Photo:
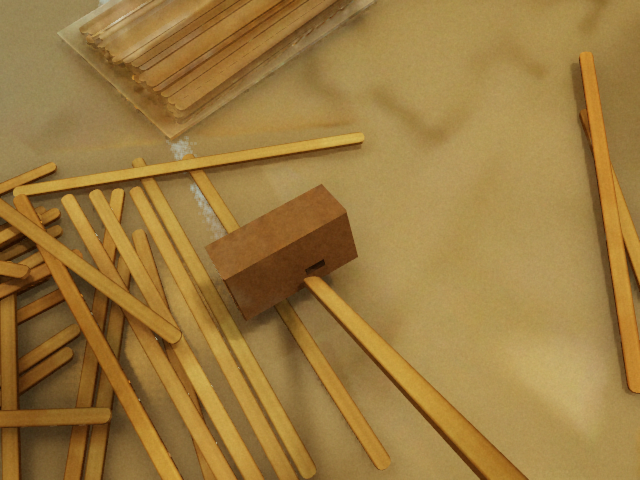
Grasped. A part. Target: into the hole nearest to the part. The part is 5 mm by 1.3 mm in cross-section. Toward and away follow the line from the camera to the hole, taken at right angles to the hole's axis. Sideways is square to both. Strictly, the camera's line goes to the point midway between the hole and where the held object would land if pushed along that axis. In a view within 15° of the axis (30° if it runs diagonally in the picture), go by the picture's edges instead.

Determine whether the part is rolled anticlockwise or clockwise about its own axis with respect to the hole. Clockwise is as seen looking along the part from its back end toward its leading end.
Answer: Clockwise
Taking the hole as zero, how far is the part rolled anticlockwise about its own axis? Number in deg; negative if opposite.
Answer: -20
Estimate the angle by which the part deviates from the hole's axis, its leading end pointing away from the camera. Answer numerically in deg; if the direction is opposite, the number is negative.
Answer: 25
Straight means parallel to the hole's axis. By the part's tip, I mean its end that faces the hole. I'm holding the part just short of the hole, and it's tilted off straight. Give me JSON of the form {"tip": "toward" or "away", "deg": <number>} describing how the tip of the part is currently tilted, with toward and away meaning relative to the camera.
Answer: {"tip": "away", "deg": 25}
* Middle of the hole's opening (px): (315, 267)
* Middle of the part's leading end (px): (309, 279)
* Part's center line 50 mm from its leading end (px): (384, 356)
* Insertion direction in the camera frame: [-0.47, -0.57, 0.67]
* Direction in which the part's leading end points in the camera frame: [-0.32, -0.25, 0.92]
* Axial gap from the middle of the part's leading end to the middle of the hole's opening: 2.7 mm
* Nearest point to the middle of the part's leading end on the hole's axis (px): (319, 272)
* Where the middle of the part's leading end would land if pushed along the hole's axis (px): (305, 273)
